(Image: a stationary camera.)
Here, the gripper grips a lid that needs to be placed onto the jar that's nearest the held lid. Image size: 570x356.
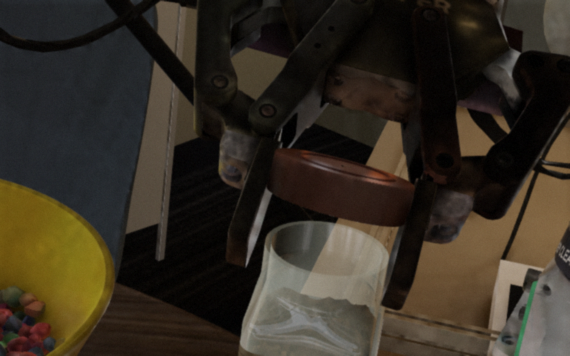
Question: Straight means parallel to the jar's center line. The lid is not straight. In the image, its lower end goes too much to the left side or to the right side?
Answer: left

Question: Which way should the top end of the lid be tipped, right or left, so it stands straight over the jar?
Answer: It should be tipped left.

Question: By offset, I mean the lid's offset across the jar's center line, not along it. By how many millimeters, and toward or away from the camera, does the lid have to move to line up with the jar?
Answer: 7.9 mm toward the camera.

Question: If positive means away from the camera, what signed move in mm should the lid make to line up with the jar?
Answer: -7.9 mm

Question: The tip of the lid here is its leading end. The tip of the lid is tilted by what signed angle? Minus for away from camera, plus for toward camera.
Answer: +15°

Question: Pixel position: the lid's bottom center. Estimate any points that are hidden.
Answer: (335, 205)

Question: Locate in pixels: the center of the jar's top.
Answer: (327, 248)

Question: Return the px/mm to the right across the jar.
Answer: 3.3

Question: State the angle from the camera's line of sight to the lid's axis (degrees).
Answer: 81 degrees

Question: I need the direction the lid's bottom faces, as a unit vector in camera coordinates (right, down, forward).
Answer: [-0.25, 0.96, 0.14]

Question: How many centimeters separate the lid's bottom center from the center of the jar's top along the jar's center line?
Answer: 1.13 cm

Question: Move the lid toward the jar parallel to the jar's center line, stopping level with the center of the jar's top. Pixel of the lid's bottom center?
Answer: (330, 237)

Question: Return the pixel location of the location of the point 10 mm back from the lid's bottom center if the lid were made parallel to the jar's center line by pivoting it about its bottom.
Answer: (340, 175)

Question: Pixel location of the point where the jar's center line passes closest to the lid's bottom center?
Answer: (332, 215)
